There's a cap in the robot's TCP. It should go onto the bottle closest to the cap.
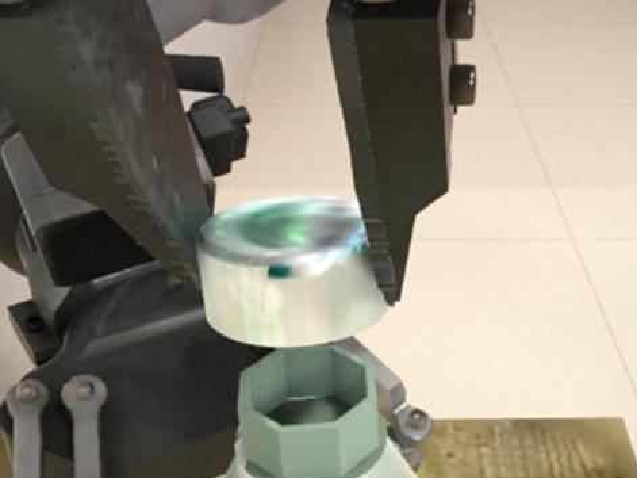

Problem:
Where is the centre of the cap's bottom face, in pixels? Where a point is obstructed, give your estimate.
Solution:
x=299, y=306

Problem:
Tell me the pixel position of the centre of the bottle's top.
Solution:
x=307, y=384

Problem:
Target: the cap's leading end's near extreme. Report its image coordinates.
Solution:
x=302, y=349

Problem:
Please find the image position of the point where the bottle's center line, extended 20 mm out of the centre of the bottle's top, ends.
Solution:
x=299, y=288

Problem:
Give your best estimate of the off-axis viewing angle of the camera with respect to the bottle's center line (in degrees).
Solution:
51 degrees

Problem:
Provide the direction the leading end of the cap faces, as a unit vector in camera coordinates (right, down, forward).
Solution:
[0.01, 0.90, 0.43]

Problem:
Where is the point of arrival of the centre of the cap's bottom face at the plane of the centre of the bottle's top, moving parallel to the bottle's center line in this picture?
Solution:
x=305, y=382

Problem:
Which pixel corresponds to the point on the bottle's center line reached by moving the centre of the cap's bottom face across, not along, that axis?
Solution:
x=301, y=308

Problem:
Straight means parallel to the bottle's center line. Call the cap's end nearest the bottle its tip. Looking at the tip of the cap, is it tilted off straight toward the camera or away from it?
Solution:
Toward

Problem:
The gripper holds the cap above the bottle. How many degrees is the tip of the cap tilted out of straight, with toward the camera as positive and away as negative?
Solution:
+9°

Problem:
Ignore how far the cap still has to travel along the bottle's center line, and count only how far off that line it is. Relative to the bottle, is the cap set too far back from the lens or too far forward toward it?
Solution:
Too far back from the lens, 0.6 mm.

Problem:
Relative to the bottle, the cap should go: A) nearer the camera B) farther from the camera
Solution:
A
